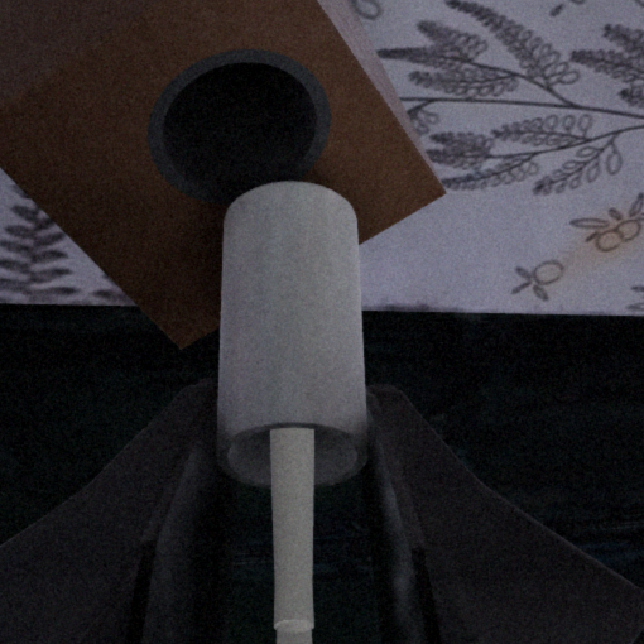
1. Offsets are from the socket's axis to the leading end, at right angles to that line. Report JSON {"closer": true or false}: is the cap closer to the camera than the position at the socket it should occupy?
{"closer": false}

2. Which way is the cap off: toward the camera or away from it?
Away from the camera, 9.9 mm.

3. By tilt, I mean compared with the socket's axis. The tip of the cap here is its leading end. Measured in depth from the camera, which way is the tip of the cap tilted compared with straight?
Toward the camera

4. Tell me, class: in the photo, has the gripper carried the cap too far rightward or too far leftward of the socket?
It has carried it too far rightward.

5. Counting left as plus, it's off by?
-2.4 mm

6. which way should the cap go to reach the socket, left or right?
left

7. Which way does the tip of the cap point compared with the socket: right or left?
Right

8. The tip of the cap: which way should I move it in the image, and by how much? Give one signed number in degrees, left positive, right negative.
13.9°
